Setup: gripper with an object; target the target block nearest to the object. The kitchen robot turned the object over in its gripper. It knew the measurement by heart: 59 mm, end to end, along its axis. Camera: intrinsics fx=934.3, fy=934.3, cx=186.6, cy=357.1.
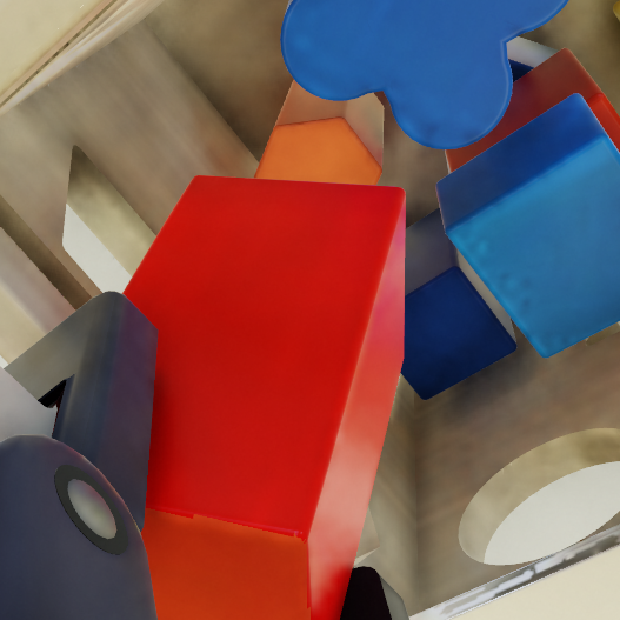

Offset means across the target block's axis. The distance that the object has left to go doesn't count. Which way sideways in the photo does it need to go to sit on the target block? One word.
left
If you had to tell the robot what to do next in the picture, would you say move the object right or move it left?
I'd say move it left.
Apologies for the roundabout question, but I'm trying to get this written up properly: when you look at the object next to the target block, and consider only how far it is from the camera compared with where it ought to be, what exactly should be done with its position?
Move it farther from the camera
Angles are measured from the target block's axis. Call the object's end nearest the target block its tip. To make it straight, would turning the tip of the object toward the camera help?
No
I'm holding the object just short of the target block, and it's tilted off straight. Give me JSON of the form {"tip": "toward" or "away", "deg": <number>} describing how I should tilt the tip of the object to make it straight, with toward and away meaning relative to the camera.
{"tip": "away", "deg": 12}
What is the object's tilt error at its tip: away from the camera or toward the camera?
The tip is off by 12° toward the camera.
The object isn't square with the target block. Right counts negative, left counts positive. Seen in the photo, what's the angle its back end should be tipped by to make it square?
-7°
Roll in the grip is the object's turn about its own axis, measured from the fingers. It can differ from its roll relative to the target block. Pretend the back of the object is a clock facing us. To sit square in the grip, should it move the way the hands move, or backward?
It should move backward, 36°.
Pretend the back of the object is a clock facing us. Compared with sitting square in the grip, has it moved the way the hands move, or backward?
It has moved the way the hands move, 36°.
